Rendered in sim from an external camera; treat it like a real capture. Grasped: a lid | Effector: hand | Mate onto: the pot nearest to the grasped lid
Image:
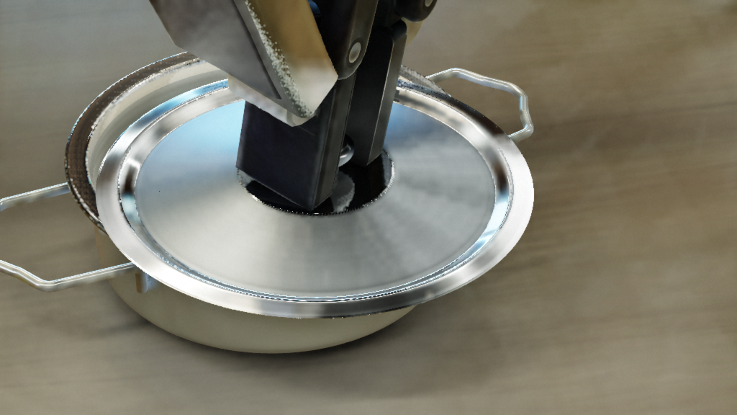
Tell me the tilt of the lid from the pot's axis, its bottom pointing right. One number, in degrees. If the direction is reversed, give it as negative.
0

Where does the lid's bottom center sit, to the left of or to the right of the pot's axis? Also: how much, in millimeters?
9.7 mm right

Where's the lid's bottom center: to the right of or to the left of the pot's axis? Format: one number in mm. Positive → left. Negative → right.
-9.7

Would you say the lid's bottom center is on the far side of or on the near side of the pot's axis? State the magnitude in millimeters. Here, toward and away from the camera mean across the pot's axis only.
23.4 mm to the near side

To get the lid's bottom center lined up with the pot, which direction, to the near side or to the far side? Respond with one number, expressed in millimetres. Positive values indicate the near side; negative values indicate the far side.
-23.4

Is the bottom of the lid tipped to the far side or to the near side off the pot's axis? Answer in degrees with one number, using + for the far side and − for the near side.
-1

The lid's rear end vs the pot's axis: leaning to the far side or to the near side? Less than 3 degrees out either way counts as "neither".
neither
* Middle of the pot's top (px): (274, 143)
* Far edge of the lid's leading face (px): (312, 77)
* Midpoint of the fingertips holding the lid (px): (311, 162)
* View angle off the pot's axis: 56 degrees
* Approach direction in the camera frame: [-0.03, 0.80, 0.60]
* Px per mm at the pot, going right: 4.1
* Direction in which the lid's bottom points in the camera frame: [-0.03, 0.81, 0.58]
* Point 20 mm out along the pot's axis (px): (273, 71)
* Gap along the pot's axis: 4.2 mm
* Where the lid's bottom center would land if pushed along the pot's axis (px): (315, 200)
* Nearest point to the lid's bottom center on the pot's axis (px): (274, 128)
